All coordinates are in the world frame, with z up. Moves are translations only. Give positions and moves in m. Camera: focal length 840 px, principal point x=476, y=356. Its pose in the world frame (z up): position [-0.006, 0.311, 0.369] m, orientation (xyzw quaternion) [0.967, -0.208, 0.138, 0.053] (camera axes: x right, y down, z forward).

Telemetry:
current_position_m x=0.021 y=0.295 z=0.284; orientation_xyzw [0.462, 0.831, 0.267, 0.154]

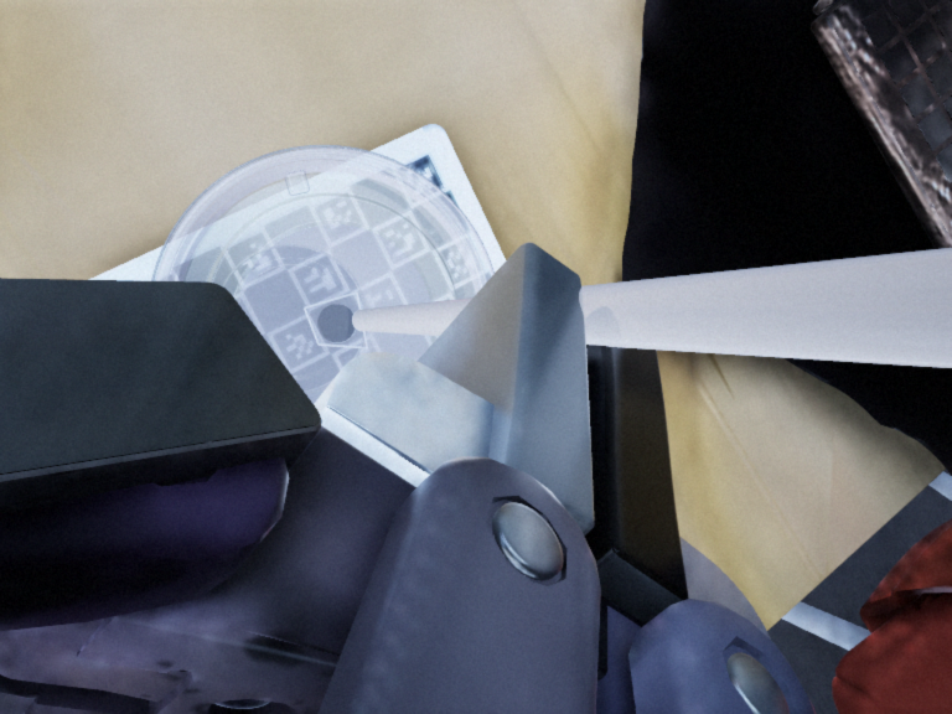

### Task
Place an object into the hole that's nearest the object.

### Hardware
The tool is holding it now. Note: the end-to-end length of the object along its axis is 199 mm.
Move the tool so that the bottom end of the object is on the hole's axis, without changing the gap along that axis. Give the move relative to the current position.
x=-0.003 y=0.001 z=0.000
